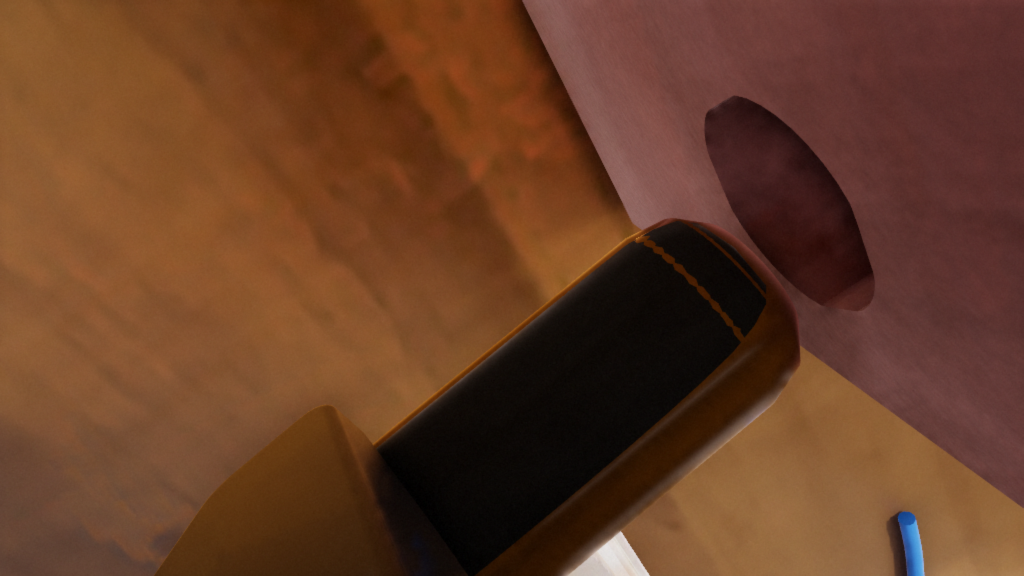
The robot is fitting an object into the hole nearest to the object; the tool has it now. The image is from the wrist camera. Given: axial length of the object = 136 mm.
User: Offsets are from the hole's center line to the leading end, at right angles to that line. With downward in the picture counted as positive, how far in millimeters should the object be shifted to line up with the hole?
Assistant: -2.8 mm
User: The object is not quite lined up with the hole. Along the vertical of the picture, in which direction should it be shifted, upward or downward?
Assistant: Upward
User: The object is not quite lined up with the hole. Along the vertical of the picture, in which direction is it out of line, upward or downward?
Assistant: Downward
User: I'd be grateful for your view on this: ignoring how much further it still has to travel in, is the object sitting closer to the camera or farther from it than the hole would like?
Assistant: farther
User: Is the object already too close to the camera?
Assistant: No
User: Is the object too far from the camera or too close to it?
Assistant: Too far from the camera, by 2.6 mm.
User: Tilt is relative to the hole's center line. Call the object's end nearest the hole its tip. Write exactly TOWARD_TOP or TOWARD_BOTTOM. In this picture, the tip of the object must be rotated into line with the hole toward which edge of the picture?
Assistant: TOWARD_BOTTOM
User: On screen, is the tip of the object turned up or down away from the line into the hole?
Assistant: up
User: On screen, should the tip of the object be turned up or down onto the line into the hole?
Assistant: down
